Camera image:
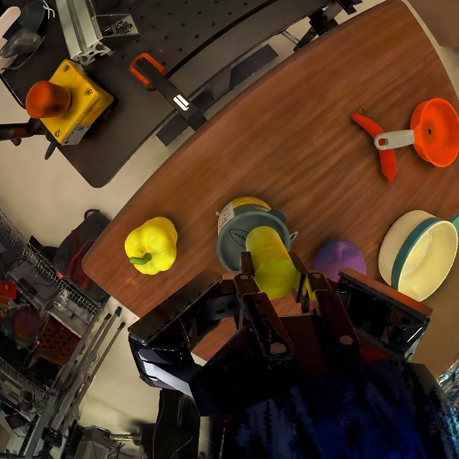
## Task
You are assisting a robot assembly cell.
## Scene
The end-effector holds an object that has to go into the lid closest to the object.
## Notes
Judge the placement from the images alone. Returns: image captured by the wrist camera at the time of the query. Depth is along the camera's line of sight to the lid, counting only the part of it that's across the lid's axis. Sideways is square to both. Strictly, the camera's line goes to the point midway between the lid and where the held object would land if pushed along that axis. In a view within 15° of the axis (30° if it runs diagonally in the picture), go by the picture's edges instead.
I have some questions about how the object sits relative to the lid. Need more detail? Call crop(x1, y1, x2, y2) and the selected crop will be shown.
crop(170, 160, 340, 330)
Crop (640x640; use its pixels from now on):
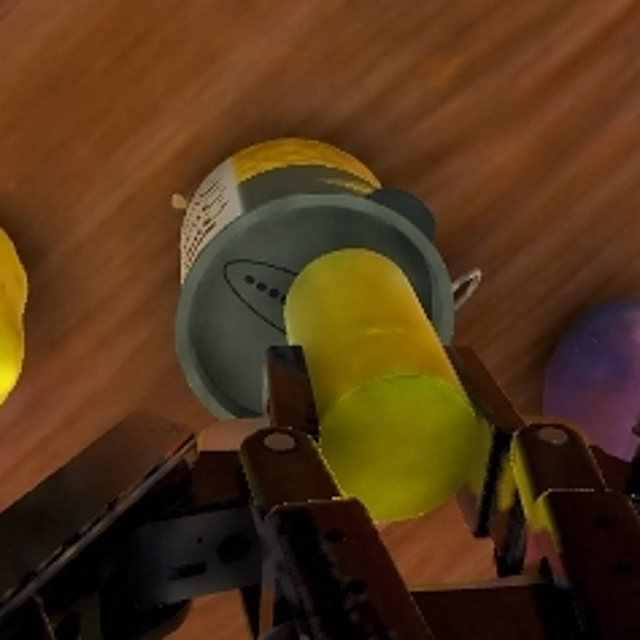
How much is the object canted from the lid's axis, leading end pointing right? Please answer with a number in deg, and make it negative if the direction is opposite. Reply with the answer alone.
+2.2
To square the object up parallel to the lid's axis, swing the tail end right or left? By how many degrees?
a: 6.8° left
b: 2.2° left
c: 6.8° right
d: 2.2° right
d
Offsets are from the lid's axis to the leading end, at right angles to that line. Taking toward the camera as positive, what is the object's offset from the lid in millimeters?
3.8 mm
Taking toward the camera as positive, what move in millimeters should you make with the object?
-3.8 mm
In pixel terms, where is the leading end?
(349, 309)
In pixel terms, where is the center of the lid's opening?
(317, 329)
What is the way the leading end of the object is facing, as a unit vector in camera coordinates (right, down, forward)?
[0.00, -0.36, 0.93]
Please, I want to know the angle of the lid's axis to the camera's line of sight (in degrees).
27.6°
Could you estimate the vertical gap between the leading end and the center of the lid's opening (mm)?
3.5 mm
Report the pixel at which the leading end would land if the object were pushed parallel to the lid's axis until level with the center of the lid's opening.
(346, 303)
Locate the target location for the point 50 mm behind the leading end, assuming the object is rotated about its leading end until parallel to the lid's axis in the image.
(399, 429)
